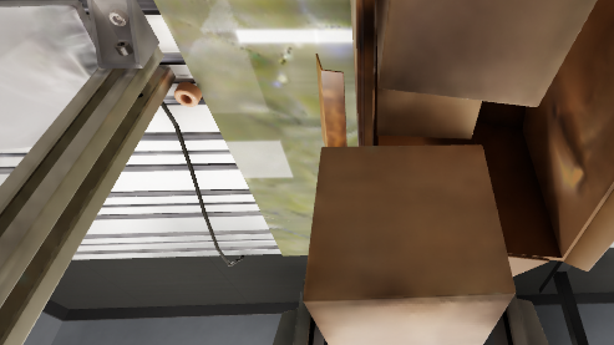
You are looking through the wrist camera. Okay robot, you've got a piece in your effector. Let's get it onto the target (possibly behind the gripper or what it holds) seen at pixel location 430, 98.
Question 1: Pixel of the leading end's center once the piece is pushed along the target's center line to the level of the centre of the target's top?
[399, 91]
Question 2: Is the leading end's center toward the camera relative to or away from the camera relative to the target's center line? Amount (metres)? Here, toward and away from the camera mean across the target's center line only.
0.0053 m toward
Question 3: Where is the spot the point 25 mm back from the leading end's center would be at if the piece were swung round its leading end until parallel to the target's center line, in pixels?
[404, 244]
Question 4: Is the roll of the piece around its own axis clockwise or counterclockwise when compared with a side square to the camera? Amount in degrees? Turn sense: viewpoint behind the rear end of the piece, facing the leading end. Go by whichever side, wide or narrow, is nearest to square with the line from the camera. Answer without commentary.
2° clockwise
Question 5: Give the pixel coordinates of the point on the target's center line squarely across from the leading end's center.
[440, 197]
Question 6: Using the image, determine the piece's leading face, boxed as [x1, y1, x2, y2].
[320, 143, 484, 228]
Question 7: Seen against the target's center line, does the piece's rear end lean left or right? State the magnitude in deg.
1° right
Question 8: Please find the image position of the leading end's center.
[402, 191]
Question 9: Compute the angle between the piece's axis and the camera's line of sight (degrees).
52
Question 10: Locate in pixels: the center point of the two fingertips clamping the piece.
[407, 275]
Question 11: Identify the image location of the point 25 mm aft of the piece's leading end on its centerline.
[405, 244]
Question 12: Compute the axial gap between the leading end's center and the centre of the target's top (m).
0.0659
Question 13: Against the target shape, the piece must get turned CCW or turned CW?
CW
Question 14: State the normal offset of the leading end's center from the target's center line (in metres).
0.0165
